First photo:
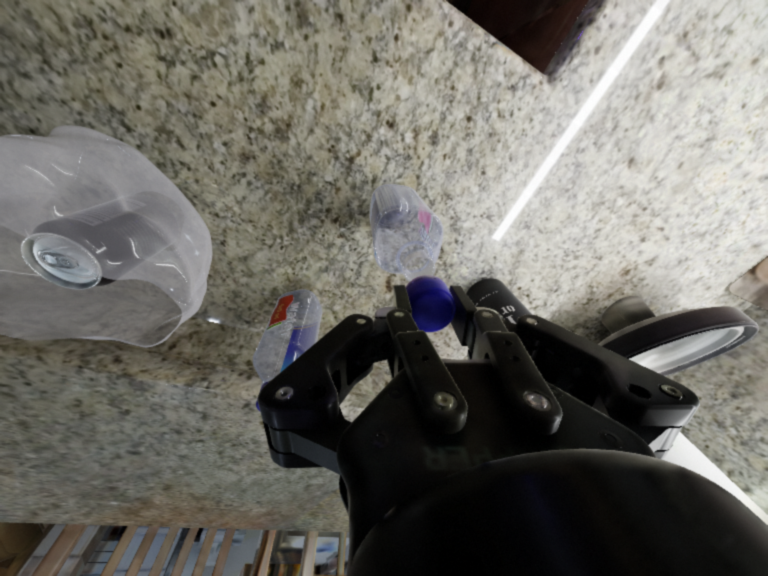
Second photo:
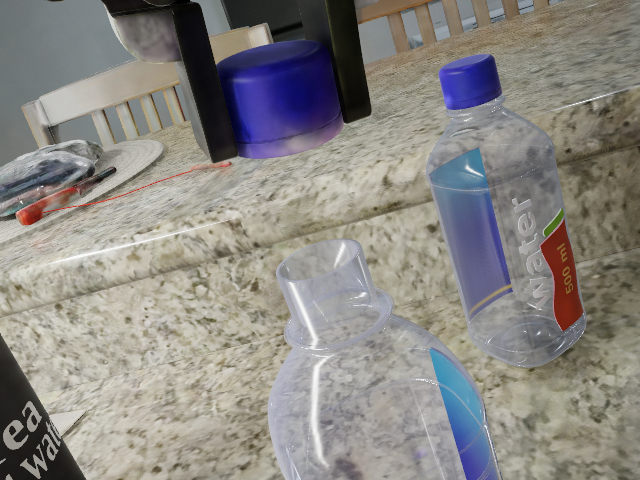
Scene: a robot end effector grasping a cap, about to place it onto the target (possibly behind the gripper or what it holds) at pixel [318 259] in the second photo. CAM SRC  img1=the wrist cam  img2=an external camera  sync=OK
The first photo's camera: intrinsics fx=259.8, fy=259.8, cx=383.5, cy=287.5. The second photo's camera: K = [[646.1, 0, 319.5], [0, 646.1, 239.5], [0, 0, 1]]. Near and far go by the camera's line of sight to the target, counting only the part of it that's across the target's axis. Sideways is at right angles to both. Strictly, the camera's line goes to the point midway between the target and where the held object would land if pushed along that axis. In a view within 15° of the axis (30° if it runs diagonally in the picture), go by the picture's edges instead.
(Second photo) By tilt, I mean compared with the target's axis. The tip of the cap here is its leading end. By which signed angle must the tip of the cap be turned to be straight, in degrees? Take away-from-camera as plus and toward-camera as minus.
-7°
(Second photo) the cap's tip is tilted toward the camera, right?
no
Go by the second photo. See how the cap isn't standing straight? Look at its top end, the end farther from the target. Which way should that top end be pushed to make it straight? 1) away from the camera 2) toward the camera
1
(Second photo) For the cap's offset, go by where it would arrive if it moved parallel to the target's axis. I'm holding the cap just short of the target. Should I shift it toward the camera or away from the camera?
I should shift it toward the camera.
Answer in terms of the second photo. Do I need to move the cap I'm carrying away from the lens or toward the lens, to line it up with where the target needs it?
I need to move it toward the lens.
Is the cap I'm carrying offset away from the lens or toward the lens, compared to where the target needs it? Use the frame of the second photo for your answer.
It's offset away from the lens.
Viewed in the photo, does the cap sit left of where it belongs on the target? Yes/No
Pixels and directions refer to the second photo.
No
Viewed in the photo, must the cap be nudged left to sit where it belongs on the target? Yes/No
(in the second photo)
Yes
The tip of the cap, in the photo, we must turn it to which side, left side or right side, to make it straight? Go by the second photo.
right
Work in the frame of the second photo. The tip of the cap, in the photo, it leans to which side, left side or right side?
left
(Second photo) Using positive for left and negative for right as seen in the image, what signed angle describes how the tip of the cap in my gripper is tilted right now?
6°
